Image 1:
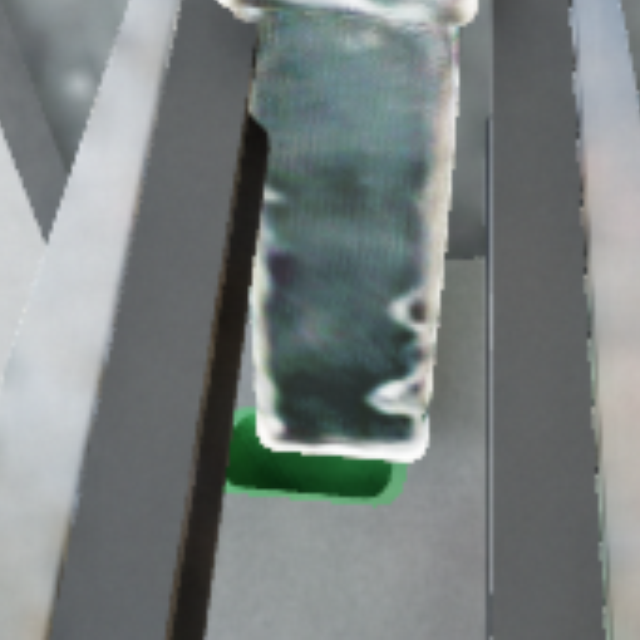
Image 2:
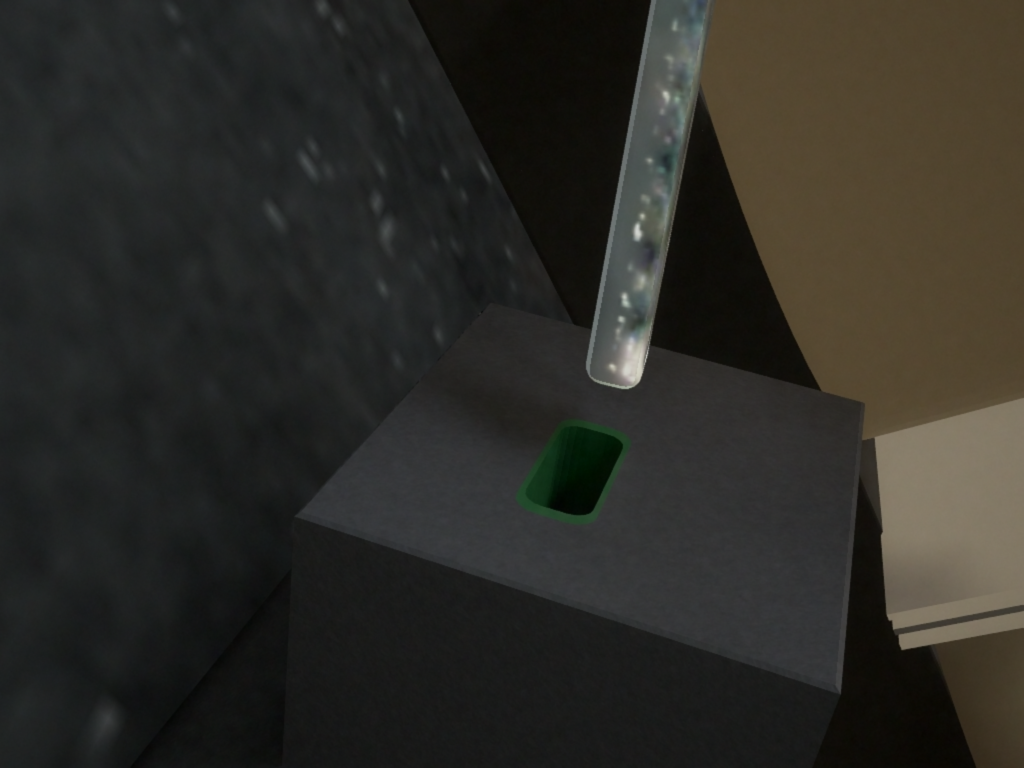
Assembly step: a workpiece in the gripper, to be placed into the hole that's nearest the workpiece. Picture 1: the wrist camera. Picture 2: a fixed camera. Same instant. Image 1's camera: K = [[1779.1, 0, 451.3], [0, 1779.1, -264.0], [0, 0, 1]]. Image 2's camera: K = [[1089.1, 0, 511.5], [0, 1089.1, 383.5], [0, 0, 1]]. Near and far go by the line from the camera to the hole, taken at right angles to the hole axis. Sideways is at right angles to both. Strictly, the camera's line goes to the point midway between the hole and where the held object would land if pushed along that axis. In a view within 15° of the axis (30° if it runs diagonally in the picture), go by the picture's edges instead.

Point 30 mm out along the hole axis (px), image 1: (245, 350)
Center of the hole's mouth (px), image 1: (309, 455)
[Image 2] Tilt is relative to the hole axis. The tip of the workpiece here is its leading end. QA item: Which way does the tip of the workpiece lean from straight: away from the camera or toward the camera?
The tip leans 14° toward the camera.
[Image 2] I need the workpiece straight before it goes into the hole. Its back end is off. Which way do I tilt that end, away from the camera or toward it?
Toward the camera.
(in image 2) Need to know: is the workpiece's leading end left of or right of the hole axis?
Right
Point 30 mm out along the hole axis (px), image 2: (613, 283)
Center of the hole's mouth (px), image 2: (576, 467)
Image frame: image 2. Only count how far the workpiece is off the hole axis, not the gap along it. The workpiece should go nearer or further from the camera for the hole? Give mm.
Nearer, 8 mm.
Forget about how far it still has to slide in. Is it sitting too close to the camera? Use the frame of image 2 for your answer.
No
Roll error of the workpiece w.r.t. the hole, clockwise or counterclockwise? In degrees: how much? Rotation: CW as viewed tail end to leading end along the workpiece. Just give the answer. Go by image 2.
Counterclockwise, 6 deg
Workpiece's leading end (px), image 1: (344, 432)
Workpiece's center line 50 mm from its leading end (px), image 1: (345, 221)
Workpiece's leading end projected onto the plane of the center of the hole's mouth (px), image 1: (367, 473)
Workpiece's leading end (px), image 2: (615, 375)
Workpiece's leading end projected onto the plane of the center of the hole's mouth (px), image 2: (601, 443)
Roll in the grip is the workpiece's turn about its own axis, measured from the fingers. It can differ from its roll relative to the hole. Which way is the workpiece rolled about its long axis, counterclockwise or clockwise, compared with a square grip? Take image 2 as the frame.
Clockwise
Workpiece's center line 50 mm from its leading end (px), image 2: (681, 27)
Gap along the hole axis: 12 mm
